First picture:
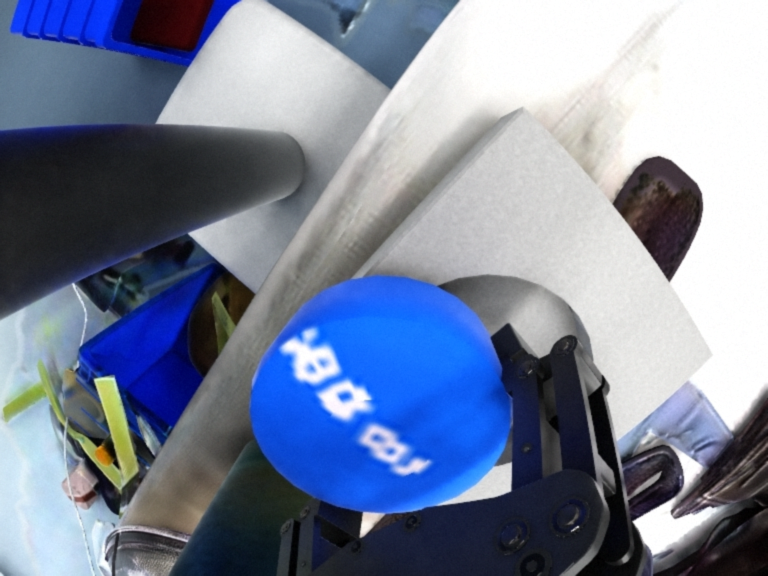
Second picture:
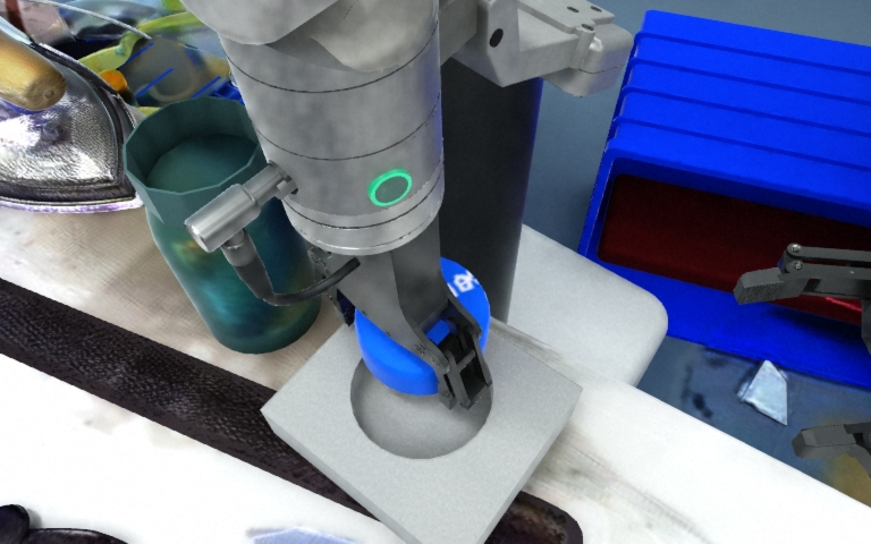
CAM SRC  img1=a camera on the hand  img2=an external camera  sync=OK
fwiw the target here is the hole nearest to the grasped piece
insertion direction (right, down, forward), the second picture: [0.02, 0.57, 0.82]
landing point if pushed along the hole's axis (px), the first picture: (386, 376)
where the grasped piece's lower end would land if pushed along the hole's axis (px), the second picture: (422, 336)

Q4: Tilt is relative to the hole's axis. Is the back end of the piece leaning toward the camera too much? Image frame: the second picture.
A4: Yes
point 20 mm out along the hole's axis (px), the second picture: (420, 372)
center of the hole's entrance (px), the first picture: (482, 386)
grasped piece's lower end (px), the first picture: (385, 382)
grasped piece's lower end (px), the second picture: (422, 333)

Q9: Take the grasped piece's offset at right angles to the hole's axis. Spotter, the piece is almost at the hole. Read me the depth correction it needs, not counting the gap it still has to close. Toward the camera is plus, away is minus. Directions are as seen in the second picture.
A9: +32 mm

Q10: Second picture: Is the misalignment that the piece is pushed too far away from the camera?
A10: Yes
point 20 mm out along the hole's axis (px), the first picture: (488, 424)
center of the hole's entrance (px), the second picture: (421, 388)
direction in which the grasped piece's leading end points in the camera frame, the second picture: [0.03, 0.51, 0.86]
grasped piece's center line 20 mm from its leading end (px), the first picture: (381, 421)

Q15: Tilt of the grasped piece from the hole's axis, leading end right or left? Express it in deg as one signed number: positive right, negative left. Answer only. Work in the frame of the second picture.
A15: 1
